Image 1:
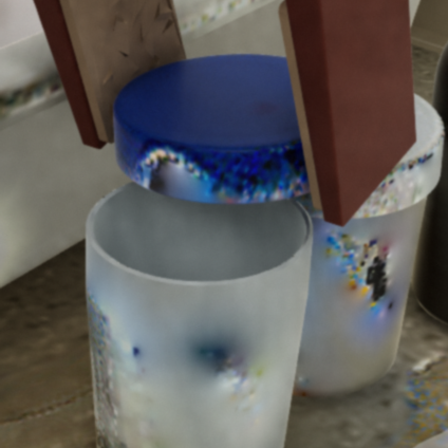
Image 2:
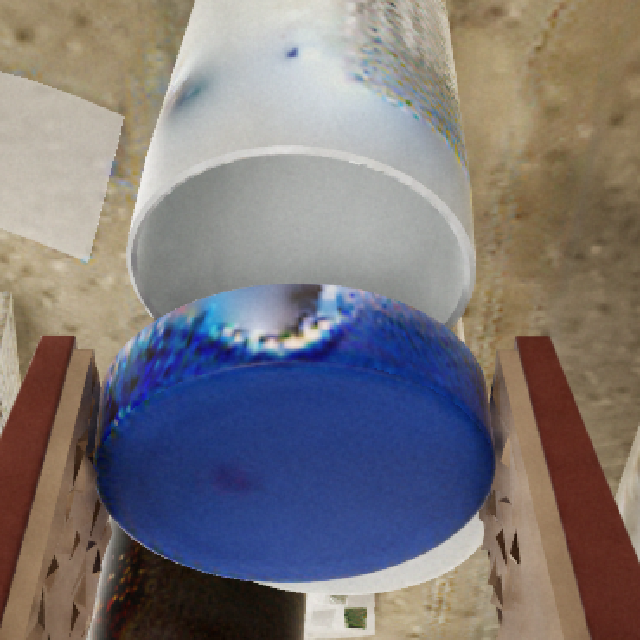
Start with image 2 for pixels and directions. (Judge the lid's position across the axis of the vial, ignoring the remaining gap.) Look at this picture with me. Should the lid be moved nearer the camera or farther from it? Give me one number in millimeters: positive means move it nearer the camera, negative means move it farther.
+9.7 mm
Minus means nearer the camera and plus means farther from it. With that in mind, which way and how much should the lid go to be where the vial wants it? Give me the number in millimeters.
-9.7 mm
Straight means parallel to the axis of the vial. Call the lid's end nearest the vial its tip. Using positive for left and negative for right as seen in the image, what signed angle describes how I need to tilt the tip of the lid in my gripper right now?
-5°
